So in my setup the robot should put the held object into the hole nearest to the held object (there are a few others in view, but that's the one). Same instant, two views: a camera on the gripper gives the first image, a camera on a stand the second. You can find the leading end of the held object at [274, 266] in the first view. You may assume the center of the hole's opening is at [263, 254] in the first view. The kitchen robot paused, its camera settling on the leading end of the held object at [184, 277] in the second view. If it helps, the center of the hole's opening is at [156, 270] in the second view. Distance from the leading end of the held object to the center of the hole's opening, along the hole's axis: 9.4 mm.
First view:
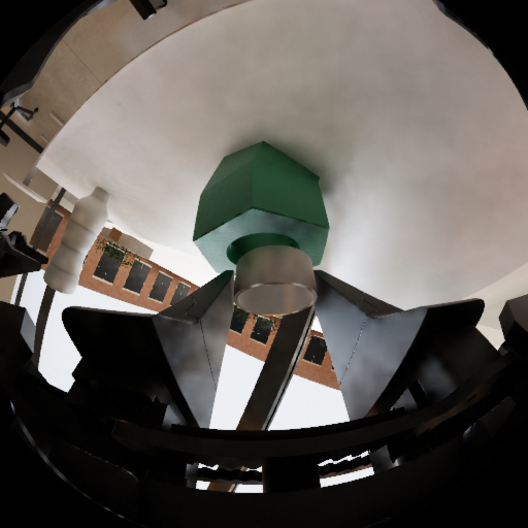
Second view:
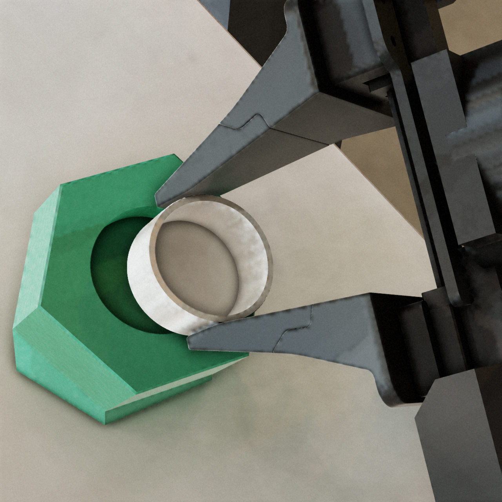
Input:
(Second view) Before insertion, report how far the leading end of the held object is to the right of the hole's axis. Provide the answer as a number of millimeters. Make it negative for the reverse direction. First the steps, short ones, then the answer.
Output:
Leading end at [184, 277], hole at [156, 270]
Gap along the axis ≈ 9.4 mm
Pushed straight in, it lands at [173, 284]
Its miss has a component of 18.0 px to the right
Scale that way ≈ 3.16 px/mm
Offset = 18.0 / 3.16 = 5.7 mm
Answer: +5.7

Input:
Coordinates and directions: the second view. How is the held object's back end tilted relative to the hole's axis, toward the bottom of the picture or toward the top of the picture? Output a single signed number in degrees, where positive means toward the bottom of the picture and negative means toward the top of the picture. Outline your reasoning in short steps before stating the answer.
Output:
Leading end at [184, 277]
10 mm back along its center line: [198, 267]
If it were straight, that would be at [195, 269]
The difference has a component of 1.8 px toward the top of the picture
At about 3.32 px/mm, that's 1.8 / 3.32 = 0.5 mm
Its back end leans asin(0.5 / 10) = 3° that way, so its leading end points toward the bottom of the picture
Answer: -3

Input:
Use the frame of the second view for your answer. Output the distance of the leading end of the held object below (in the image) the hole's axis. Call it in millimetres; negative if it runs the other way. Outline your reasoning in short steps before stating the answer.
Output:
Leading end at [184, 277], hole at [156, 270]
Gap along the axis ≈ 9.4 mm
Pushed straight in, it lands at [173, 284]
Its miss has a component of 12.2 px toward the bottom of the picture
Scale that way ≈ 3.21 px/mm
Offset = 12.2 / 3.21 = 3.8 mm
Answer: +3.8

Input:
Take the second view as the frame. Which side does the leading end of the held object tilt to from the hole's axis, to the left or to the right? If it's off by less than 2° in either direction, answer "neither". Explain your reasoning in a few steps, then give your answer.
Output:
Leading end at [184, 277]
10 mm back along its center line: [198, 267]
If it were straight, that would be at [195, 269]
The difference has a component of 3.2 px to the right
At about 3.25 px/mm, that's 3.2 / 3.25 = 1.0 mm
Its back end leans asin(1.0 / 10) = 6° that way, so its leading end points to the left
Answer: left
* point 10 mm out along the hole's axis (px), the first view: [264, 271]
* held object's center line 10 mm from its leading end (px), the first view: [275, 283]
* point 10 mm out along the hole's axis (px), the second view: [166, 262]
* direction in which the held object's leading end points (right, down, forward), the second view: [-0.46, 0.29, 0.84]
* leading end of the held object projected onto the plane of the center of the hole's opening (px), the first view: [273, 249]

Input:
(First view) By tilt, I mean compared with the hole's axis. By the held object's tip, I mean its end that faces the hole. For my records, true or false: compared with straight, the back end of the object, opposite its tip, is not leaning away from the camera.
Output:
True

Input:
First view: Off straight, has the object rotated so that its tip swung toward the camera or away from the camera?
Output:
Away from the camera
